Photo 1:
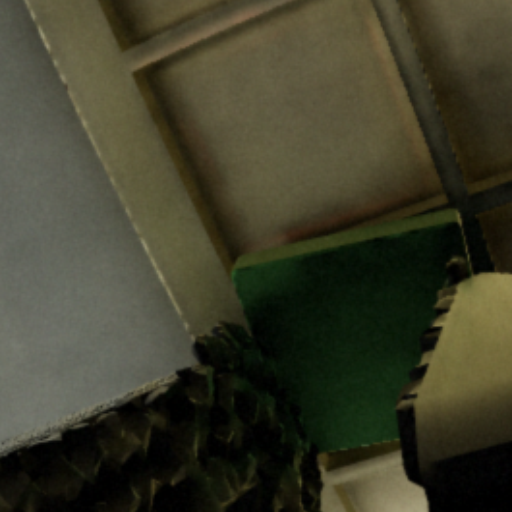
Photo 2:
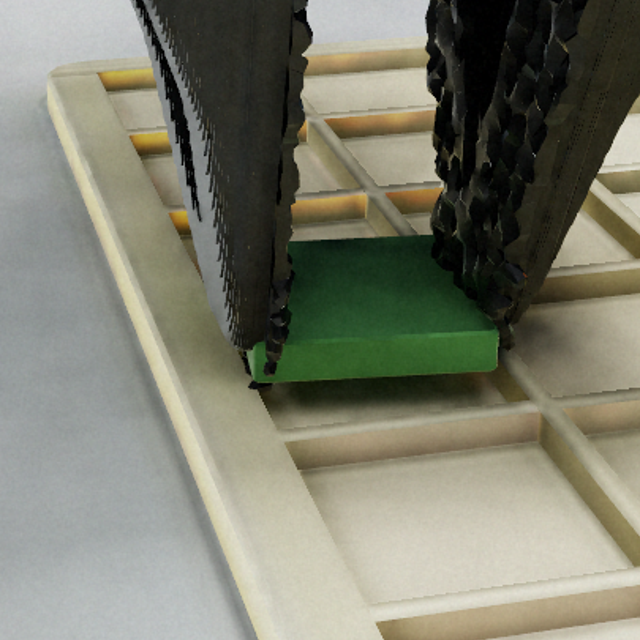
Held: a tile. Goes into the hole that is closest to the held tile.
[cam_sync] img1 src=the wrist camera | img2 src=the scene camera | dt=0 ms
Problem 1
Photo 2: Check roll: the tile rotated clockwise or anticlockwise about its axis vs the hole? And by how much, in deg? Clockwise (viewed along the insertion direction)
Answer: Clockwise, 7.3°
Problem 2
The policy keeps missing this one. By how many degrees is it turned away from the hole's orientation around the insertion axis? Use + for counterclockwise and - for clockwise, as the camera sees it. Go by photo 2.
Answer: -7.3°
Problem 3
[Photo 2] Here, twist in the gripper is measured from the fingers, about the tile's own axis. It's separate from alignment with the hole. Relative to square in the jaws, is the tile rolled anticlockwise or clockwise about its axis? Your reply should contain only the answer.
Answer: Clockwise
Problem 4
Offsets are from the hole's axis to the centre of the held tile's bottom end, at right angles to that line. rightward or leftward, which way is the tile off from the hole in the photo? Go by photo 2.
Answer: leftward
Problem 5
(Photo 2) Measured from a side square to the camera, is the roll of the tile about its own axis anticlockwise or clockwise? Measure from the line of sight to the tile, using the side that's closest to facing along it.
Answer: Anticlockwise
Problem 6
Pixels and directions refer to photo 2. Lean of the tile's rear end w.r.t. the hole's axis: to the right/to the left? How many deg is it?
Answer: Left, 0.6°
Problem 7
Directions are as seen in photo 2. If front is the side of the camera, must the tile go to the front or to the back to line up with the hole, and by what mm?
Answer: To the front, 4.5 mm.
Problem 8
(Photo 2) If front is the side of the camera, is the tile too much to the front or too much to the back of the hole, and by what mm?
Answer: Too much to the back, 4.5 mm.
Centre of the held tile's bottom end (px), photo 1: (372, 330)
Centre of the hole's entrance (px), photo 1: (385, 357)
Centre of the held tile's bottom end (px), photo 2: (354, 323)
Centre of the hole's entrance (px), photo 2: (366, 353)
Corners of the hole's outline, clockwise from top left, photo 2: (214, 310), (442, 288), (534, 401), (276, 430)
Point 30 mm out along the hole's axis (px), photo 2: (376, 95)
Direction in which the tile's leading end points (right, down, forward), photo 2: [0.02, 0.93, 0.37]
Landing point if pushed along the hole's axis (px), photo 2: (354, 334)
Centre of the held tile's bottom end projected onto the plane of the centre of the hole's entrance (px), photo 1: (372, 325)
